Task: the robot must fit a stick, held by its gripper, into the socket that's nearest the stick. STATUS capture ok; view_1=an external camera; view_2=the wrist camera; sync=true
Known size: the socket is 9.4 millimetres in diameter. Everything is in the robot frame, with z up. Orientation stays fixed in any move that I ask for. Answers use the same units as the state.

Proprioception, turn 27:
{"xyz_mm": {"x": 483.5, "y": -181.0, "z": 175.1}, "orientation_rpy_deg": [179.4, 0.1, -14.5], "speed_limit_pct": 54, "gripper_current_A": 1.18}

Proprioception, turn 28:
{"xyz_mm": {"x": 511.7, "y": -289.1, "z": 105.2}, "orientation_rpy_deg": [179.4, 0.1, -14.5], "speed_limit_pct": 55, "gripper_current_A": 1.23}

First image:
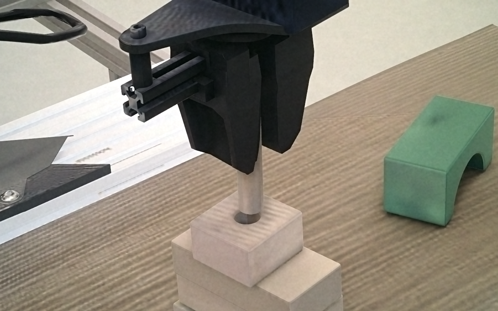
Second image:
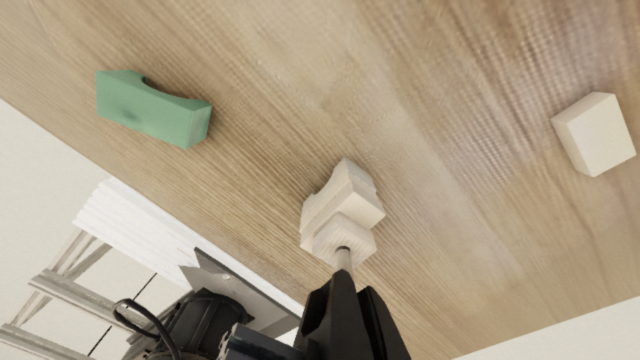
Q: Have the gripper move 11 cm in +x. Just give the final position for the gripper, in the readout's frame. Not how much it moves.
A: {"x": 621.7, "y": -289.1, "z": 105.2}
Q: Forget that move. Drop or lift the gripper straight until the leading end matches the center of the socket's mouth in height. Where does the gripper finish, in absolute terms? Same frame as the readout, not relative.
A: {"x": 511.7, "y": -289.1, "z": 101.8}
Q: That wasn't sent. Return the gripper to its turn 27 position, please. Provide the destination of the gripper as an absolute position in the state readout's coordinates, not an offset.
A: {"x": 483.5, "y": -181.0, "z": 175.1}
